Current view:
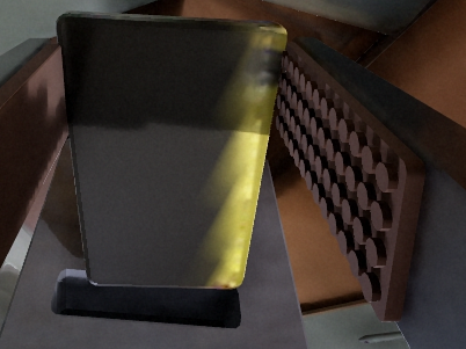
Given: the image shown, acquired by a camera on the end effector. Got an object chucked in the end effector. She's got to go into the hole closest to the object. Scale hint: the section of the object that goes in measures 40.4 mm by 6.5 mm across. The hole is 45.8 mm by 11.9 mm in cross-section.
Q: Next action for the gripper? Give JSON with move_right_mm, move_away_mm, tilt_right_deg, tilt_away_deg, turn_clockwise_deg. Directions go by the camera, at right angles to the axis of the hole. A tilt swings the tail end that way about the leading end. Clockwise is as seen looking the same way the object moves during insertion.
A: {"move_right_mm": -3.5, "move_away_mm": -3.0, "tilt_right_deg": 7, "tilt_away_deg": -14, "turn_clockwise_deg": 0}
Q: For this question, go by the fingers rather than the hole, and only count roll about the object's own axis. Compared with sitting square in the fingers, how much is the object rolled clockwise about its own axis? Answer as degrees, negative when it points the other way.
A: 0
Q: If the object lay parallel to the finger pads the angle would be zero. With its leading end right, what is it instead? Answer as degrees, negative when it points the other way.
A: -2
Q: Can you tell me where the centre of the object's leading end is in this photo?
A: (165, 281)
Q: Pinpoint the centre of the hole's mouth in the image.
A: (148, 297)
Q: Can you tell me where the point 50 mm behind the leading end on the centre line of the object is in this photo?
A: (171, 91)
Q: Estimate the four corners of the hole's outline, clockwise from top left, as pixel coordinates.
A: (59, 268), (237, 283), (242, 329), (47, 314)
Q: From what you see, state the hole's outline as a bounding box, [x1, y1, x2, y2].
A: [47, 268, 242, 329]
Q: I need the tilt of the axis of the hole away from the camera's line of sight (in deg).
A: 32°
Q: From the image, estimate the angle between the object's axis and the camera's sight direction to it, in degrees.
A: 48°
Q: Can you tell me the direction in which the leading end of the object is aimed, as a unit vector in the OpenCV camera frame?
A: [-0.04, 0.96, 0.29]
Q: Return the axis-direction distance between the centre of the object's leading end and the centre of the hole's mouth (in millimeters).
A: 3 mm
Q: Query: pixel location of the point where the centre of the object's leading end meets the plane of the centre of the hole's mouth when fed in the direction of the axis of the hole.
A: (164, 289)
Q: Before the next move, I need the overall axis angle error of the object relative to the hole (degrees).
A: 15°
